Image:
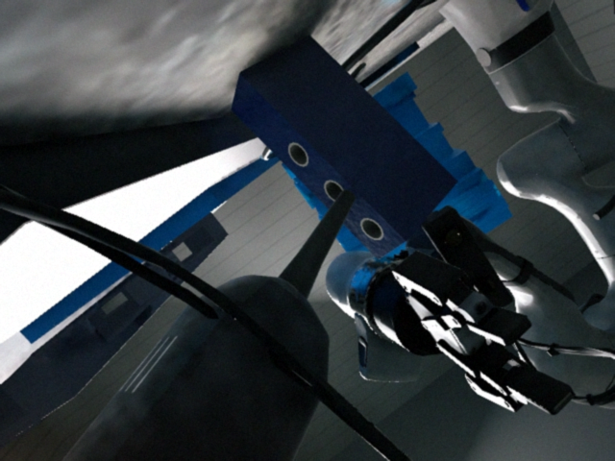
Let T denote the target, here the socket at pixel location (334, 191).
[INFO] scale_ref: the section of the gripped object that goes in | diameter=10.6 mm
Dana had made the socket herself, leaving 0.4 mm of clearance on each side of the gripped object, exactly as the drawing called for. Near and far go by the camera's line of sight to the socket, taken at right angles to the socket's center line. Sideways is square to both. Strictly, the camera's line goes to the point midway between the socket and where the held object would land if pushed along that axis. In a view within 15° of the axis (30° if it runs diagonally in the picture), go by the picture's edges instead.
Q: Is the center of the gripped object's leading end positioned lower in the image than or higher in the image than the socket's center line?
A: lower

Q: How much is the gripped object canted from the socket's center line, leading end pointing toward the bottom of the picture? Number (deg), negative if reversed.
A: -11

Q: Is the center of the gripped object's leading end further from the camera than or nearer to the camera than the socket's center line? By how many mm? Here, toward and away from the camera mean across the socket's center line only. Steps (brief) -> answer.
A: Leading end at (347, 196), socket at (334, 191)
Gap along the axis ≈ 3.6 mm
Pushed straight in, it lands at (352, 192)
Its miss has a component of 12.7 px nearer to the camera
Scale that way ≈ 1.26 px/mm
Offset = 12.7 / 1.26 = 10.1 mm
Answer: nearer, 10.1 mm

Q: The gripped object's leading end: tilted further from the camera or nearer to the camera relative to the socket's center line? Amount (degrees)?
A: further, 9°
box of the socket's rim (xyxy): [325, 182, 343, 201]
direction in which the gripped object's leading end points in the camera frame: [0.43, -0.66, 0.61]
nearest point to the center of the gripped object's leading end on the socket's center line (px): (330, 195)
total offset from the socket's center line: 11.7 mm
